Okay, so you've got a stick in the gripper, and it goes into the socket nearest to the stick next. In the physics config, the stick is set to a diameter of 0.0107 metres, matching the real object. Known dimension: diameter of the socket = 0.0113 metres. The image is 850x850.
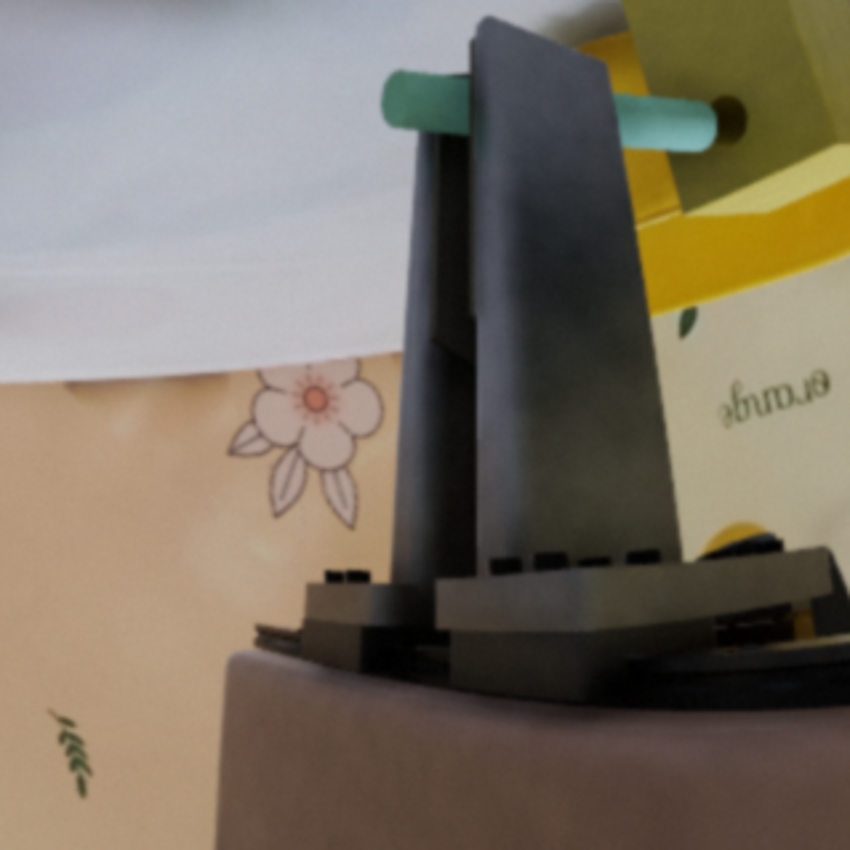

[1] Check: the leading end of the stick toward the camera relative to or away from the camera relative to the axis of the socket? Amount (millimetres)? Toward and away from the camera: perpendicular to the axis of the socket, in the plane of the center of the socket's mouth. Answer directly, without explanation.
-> away, 2 mm
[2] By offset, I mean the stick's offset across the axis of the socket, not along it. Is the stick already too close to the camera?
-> No
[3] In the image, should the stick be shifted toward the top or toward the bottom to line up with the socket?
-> Toward the top
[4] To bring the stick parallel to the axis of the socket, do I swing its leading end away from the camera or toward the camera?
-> away
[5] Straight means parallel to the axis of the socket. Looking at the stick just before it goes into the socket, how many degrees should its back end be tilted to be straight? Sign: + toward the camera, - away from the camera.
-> +4°
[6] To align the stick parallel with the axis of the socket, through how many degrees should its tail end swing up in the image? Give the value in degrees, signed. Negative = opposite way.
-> 1
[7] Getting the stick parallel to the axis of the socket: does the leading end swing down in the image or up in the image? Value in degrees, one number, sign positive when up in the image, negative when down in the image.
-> -1
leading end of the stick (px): [698, 126]
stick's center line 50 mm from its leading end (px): [510, 110]
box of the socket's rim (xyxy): [704, 94, 747, 147]
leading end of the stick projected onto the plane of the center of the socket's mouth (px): [717, 128]
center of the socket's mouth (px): [725, 120]
